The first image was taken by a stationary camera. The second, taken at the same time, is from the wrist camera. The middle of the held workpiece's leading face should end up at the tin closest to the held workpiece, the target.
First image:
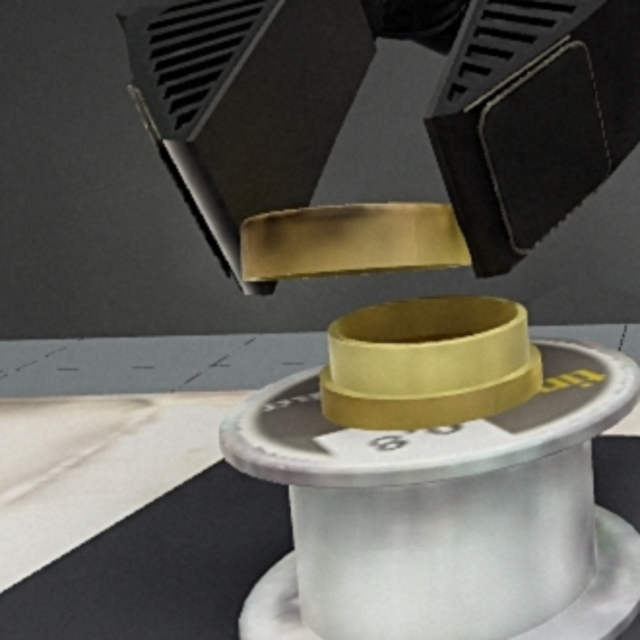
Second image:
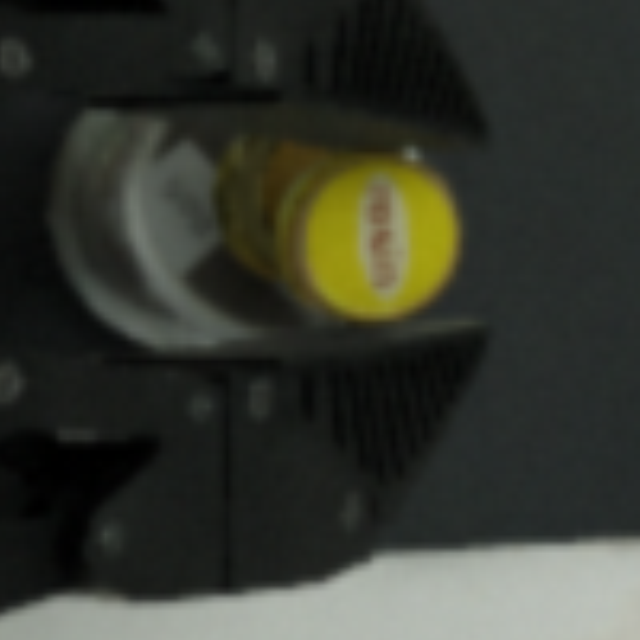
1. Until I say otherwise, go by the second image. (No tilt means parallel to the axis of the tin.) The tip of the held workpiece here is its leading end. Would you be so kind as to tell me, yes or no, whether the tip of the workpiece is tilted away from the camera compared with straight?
Yes
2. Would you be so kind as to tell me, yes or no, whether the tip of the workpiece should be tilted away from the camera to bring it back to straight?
No
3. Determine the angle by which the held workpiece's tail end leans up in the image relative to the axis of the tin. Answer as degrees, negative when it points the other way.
-1.5
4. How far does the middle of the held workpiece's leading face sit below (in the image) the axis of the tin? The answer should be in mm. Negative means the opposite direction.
8.5
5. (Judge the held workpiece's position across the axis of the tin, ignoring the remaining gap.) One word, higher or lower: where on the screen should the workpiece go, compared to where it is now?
higher
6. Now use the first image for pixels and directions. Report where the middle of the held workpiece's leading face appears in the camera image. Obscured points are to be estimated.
x=361, y=272
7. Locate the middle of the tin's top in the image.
x=429, y=318
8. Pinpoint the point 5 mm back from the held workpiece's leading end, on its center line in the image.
x=359, y=235
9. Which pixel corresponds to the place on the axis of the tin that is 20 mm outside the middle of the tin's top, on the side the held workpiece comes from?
x=418, y=174
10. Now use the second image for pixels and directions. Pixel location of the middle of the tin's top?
x=329, y=193
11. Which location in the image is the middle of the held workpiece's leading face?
x=364, y=237
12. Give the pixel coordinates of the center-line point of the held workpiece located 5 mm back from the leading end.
x=375, y=236
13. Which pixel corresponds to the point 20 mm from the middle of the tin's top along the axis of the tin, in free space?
x=398, y=182
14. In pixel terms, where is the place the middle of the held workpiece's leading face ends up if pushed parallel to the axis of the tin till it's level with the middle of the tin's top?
x=340, y=240
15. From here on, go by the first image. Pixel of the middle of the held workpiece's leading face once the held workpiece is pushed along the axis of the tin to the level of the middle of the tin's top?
x=365, y=322
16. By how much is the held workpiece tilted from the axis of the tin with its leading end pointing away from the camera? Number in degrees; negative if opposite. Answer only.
-12.9
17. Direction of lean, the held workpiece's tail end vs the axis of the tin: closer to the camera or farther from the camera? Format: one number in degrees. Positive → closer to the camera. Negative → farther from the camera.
-12.9
